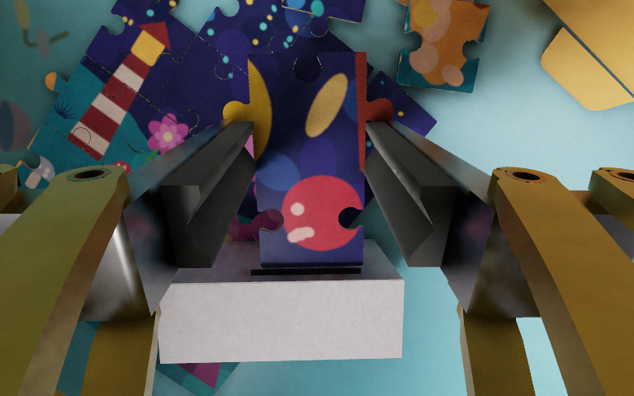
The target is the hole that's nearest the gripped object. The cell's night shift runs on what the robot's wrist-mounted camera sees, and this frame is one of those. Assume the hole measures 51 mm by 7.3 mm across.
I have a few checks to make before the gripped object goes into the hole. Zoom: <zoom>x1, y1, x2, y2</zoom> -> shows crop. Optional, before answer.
<zoom>150, 0, 490, 340</zoom>
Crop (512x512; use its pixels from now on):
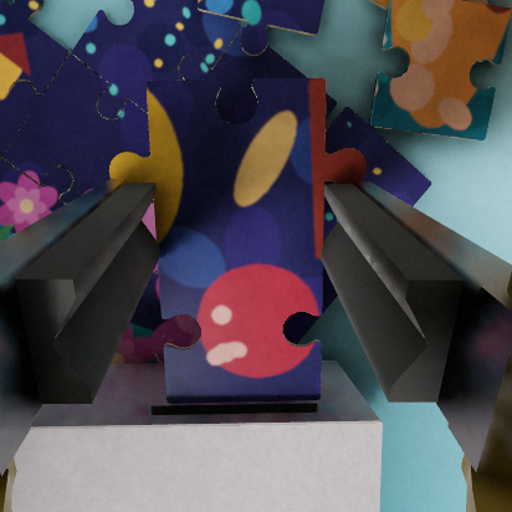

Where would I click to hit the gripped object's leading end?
(243, 400)

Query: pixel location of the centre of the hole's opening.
(234, 409)

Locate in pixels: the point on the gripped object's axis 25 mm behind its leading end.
(241, 320)

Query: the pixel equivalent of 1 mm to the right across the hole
3.3

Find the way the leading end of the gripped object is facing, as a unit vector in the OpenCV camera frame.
[0.02, 0.97, 0.23]

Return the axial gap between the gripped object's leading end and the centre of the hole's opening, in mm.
2.5

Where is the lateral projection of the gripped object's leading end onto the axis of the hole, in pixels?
(234, 401)

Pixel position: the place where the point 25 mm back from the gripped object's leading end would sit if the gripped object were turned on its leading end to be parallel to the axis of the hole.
(243, 318)

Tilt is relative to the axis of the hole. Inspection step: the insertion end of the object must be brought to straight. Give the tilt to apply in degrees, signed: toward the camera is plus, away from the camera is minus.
5°

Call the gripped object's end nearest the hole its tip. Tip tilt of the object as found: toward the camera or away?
As found, the tip is tilted 5° away from the camera.

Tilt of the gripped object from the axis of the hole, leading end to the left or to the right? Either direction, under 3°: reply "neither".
neither

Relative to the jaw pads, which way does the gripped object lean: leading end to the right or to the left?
right
